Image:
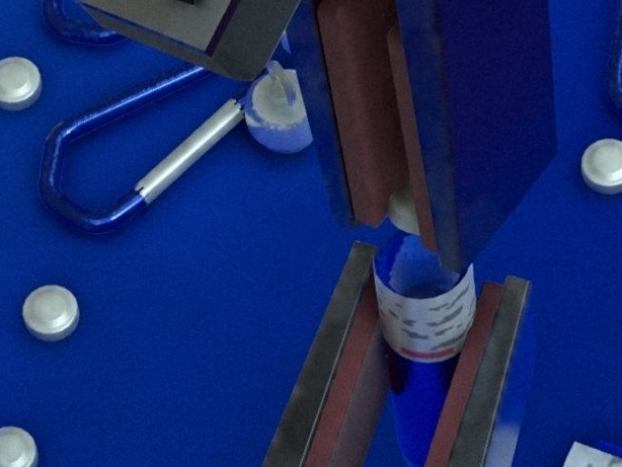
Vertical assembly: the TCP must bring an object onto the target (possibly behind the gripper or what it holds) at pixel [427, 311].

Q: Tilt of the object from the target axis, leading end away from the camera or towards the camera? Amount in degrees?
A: Towards, 24°

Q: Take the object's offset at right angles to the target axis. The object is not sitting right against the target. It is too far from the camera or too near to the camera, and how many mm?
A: Too near to the camera, by 2 mm.

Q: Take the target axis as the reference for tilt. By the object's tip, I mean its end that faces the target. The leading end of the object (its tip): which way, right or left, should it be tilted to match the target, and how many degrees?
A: Right, 6°

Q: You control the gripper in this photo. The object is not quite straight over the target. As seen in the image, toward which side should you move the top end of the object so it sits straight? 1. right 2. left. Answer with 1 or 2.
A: 2
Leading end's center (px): (421,215)
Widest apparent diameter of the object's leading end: 67 px
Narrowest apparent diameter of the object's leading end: 40 px
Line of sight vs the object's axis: 53°
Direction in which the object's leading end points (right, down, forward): [-0.02, 0.81, 0.58]
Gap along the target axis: 32 mm
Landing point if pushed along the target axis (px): (431,324)
